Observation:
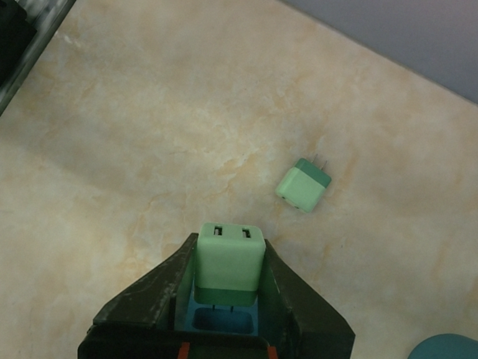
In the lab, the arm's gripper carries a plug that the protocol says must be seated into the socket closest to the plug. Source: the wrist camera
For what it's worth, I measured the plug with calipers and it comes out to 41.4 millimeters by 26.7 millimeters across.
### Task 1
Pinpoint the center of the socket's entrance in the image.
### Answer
(223, 319)
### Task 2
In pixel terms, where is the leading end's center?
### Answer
(222, 310)
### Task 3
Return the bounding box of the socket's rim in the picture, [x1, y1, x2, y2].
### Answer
[190, 306, 255, 334]
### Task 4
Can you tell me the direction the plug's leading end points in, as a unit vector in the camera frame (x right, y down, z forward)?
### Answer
[-0.12, 0.96, 0.24]
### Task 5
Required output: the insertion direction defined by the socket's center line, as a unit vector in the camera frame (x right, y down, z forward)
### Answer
[-0.12, 0.99, -0.09]
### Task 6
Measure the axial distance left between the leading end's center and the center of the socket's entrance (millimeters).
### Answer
6.8
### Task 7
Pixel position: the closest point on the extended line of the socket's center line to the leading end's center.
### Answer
(224, 309)
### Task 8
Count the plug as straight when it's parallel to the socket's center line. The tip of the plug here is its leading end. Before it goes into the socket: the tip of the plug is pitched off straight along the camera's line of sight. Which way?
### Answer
Away from the lens
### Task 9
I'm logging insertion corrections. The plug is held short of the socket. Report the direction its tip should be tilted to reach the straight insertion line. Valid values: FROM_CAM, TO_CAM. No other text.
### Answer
TO_CAM
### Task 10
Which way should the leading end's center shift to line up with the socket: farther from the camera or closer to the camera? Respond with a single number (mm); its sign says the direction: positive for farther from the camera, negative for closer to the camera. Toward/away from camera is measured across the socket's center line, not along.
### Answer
1.8
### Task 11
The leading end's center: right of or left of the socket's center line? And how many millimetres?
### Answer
1.5 mm left
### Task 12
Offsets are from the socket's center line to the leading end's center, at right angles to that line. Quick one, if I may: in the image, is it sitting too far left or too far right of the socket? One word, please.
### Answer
left
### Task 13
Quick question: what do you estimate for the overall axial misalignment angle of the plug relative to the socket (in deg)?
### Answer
19
